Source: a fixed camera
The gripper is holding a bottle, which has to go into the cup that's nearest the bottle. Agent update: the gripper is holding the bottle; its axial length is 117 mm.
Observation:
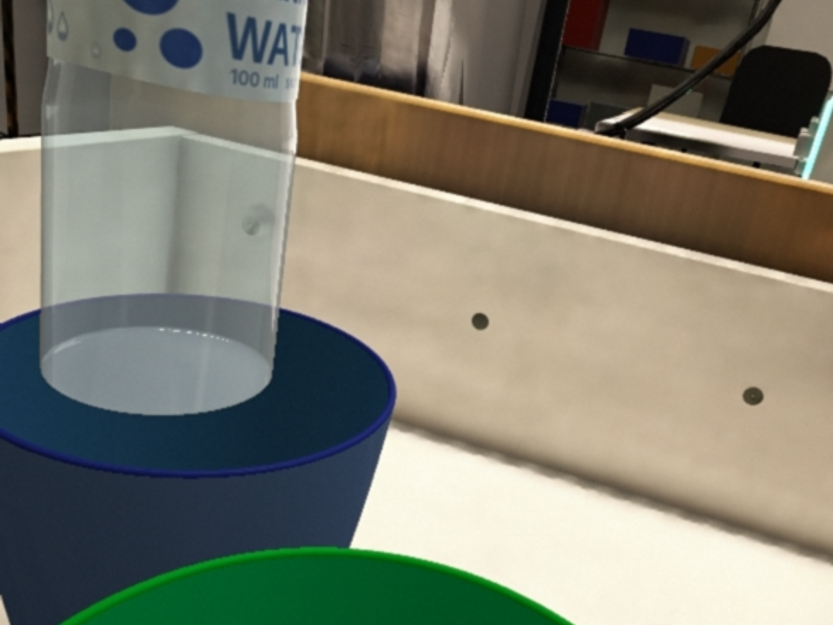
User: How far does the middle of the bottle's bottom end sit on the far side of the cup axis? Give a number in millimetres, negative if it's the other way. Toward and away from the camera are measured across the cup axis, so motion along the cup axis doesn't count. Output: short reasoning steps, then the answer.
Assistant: Bottom at (161, 371), cup at (194, 363)
Gap along the axis ≈ 3.1 mm
Pushed straight in, it lands at (160, 387)
Its miss has a component of 24.8 px nearer to the camera
Scale that way ≈ 2.35 px/mm
Offset = 24.8 / 2.35 = 10.6 mm
So: -10.6
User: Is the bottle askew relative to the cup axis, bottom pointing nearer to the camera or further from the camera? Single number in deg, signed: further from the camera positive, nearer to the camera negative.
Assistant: -1
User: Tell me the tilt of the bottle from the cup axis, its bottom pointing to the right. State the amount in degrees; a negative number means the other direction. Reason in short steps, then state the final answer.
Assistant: Bottom at (161, 371)
50 mm back along its center line: (178, 75)
If it were straight, that would be at (177, 75)
The difference has a component of 0.2 px to the right
At about 6.96 px/mm, that's 0.2 / 6.96 = 0.0 mm
Its rear end leans asin(0.0 / 50) = 0° that way
So: 0
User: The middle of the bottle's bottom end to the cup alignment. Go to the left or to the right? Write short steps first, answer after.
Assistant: Bottom at (161, 371), cup at (194, 363)
Gap along the axis ≈ 3.1 mm
Pushed straight in, it lands at (160, 387)
Its miss has a component of 32.4 px to the left
Scale that way ≈ 5.77 px/mm
Offset = 32.4 / 5.77 = 5.6 mm
So: right
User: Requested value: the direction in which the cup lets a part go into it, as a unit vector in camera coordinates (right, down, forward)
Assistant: [-0.18, 0.92, 0.34]
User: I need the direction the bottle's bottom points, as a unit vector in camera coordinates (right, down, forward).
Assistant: [-0.17, 0.93, 0.32]
